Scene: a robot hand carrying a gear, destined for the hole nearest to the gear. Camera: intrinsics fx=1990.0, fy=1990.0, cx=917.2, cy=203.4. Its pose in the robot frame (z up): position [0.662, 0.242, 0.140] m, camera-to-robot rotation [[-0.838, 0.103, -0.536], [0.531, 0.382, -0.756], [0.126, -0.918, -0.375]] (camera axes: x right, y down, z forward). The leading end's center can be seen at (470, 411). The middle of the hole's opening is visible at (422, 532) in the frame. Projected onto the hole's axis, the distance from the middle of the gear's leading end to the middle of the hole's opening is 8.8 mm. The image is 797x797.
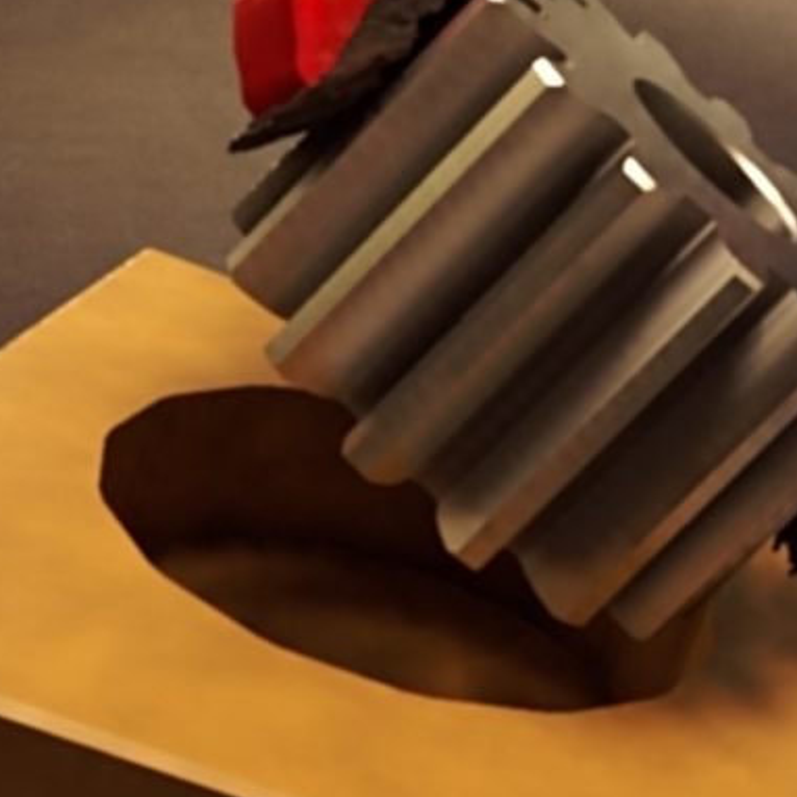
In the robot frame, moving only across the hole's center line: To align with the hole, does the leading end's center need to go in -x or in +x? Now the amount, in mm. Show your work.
Move right ≈ -0.2 mm, along [-0.83, 0.49, -0.27]
Move away from the camera ≈ -2.2 mm, along [-0.47, -0.87, -0.15]
x: -0.2 × -0.83 + -2.2 × -0.47 = 1.2 mm
=> +x, 1.2 mm

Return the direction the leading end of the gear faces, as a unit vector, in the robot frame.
[0.60, -0.20, -0.78]

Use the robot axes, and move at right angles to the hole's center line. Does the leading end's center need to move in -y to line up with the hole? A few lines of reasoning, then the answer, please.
Move right ≈ -0.2 mm, along [-0.83, 0.49, -0.27]
Move away from the camera ≈ -2.2 mm, along [-0.47, -0.87, -0.15]
y: -0.2 × 0.49 + -2.2 × -0.87 = 1.8 mm
=> No

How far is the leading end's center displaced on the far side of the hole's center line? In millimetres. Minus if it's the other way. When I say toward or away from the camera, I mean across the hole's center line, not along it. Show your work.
Leading end at (470, 411), hole at (422, 532)
Gap along the axis ≈ 8.8 mm
Pushed straight in, it lands at (428, 520)
Its miss has a component of 13.0 px away from the camera
Scale that way ≈ 6.01 px/mm
Offset = 13.0 / 6.01 = 2.2 mm
=> 2.2

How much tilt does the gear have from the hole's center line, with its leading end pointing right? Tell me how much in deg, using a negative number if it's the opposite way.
-23

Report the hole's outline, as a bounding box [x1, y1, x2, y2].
[98, 387, 713, 710]

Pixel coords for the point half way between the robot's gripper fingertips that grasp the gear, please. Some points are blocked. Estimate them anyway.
(549, 338)

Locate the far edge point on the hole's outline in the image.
(463, 423)

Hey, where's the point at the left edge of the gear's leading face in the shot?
(232, 209)

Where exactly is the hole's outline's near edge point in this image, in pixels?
(365, 680)

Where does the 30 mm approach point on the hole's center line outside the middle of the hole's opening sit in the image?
(569, 143)

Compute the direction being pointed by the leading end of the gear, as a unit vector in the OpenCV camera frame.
[-0.70, 0.70, 0.12]

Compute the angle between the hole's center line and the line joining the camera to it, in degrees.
65 degrees

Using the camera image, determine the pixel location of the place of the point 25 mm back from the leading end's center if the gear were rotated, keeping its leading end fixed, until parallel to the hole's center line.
(593, 86)

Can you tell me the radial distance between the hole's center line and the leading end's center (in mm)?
2.2 mm
